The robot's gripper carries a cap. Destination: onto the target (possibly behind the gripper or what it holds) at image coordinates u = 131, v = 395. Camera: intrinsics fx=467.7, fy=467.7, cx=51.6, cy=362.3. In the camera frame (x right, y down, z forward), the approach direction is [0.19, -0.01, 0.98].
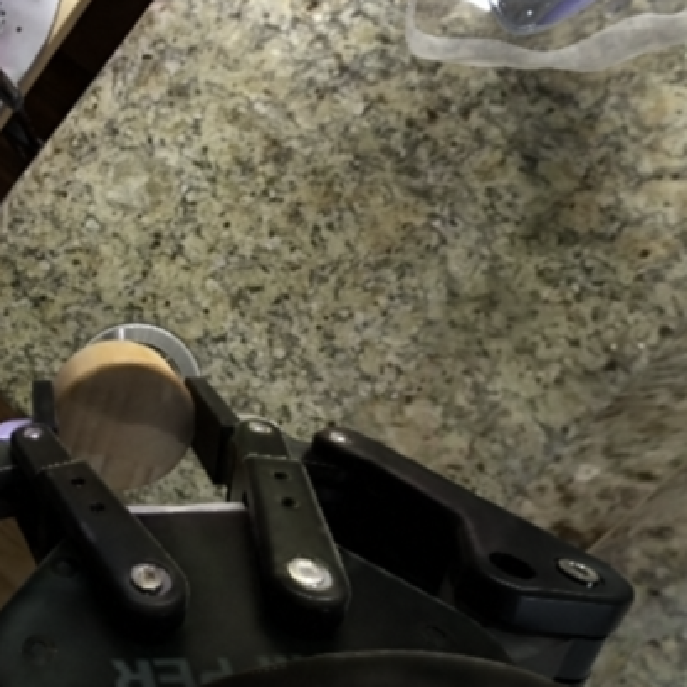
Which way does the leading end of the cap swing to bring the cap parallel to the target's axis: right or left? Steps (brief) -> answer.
Leading end at (112,401)
20 mm back along its center line: (122,426)
If it were straight, that would be at (109,407)
The difference has a component of 13.2 px right
At about 2.98 px/mm, that's 13.2 / 2.98 = 4.4 mm
Its tail end leans asin(4.4 / 20) = 13° that way, so its leading end points left
Answer: Right

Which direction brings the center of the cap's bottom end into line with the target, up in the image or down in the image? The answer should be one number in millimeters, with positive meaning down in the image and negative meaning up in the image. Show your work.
Leading end at (112,401), target at (131,395)
Gap along the axis ≈ 15.3 mm
Pushed straight on, it lands at (115,398)
Its miss has a component of 3.2 px down in the image
Scale that way ≈ 2.43 px/mm
Offset = 3.2 / 2.43 = 1.3 mm
Answer: -1.3

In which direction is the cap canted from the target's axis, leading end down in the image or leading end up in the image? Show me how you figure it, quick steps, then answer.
Leading end at (112,401)
20 mm back along its center line: (122,426)
If it were straight, that would be at (109,407)
The difference has a component of 19.3 px down in the image
At about 2.95 px/mm, that's 19.3 / 2.95 = 6.5 mm
Its tail end leans asin(6.5 / 20) = 19° that way, so its leading end points up in the image
Answer: Up

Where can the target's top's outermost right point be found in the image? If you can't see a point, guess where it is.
(186,396)

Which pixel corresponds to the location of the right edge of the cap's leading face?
(177,396)

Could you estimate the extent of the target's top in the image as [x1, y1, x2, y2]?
[80, 344, 185, 447]

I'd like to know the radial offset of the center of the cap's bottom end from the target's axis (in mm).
6.9 mm
